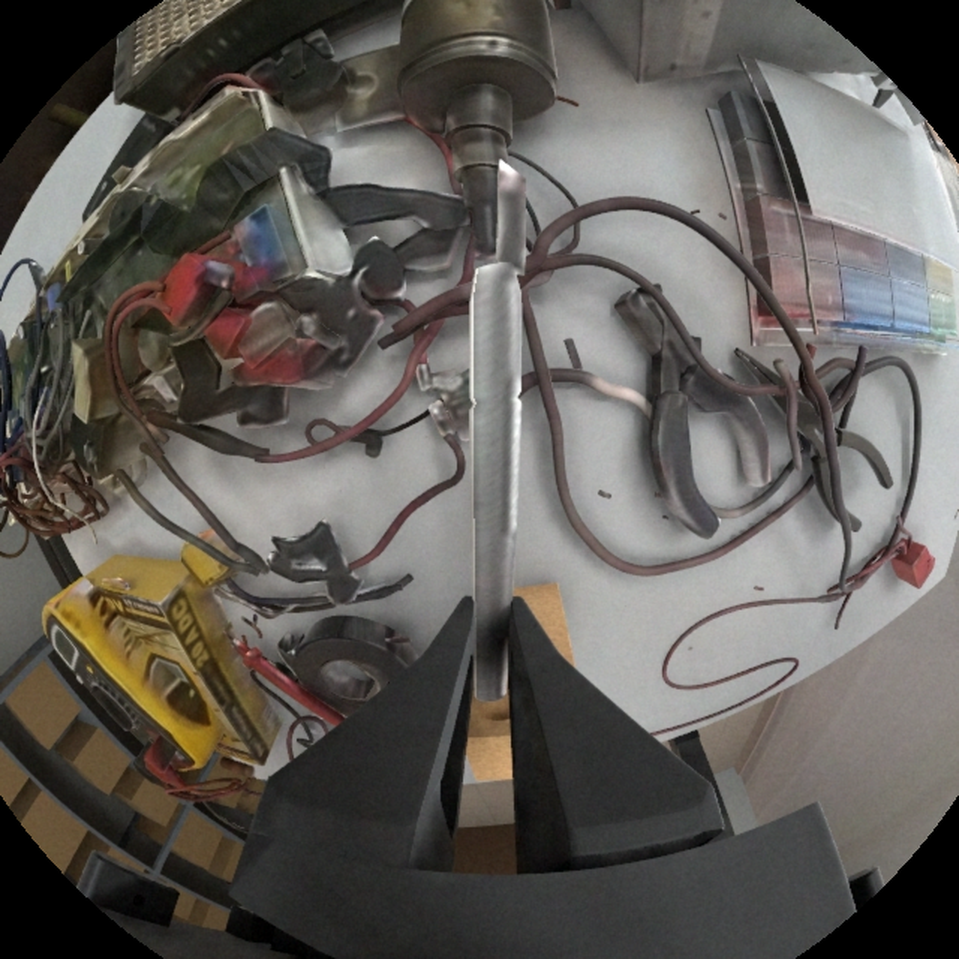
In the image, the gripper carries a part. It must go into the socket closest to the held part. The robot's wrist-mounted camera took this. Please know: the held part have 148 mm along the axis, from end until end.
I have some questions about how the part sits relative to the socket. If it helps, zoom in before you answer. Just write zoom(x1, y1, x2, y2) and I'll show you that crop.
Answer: zoom(420, 610, 570, 760)
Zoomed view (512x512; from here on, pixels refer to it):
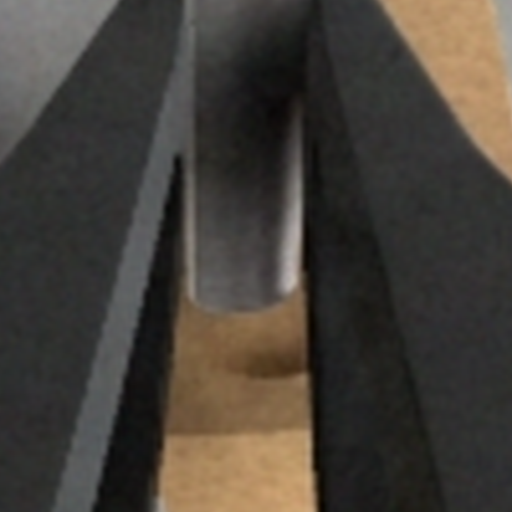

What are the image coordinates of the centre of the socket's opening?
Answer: (275, 340)

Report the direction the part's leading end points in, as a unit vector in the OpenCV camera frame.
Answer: [0.00, 0.90, 0.43]

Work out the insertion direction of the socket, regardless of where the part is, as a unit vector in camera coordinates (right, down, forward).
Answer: [0.15, 0.93, 0.34]

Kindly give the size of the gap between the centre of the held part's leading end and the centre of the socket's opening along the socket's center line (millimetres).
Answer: 6.5 mm

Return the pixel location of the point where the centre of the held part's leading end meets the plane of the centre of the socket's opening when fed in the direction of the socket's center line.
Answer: (246, 337)

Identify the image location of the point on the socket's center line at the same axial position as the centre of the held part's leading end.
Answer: (267, 302)

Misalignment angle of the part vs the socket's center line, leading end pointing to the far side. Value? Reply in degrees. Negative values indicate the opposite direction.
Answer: +7

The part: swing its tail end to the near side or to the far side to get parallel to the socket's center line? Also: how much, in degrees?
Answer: far side, 7 degrees

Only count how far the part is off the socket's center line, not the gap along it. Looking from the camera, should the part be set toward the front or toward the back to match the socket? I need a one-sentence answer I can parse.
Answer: It should be set toward the front.

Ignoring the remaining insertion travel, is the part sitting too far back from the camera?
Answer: Yes.

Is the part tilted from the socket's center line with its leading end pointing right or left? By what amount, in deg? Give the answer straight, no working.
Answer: left, 8 degrees

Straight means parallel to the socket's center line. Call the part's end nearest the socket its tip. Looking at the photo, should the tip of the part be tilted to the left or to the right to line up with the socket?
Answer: To the right.
